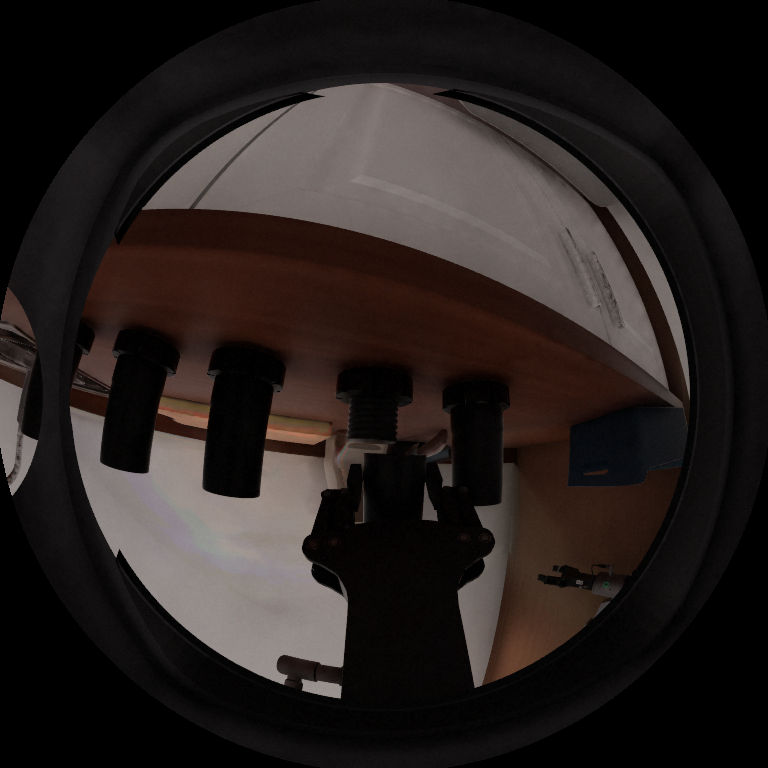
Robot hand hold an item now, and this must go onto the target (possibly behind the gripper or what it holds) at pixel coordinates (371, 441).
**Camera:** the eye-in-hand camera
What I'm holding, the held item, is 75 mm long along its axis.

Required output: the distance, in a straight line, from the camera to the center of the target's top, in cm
18.8 cm

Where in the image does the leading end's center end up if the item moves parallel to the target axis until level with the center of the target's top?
[395, 442]

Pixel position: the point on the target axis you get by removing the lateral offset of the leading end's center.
[370, 453]

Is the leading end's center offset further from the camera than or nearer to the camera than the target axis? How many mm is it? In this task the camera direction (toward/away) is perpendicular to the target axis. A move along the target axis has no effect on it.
Hard to tell from this view: somewhere between 15.0 mm nearer and 13.0 mm further. I'd look again from closer, or from another side.

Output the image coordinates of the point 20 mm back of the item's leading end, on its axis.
[394, 482]

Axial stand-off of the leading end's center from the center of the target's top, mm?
8.0 mm

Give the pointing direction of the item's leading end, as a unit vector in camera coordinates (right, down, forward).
[0.04, -0.97, 0.25]

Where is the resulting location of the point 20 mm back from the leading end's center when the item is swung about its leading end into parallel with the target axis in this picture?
[393, 482]

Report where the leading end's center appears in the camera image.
[395, 454]

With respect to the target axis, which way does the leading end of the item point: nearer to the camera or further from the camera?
Nearer

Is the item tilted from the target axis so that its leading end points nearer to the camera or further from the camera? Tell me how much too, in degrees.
Nearer, 3°

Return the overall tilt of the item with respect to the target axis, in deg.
4°
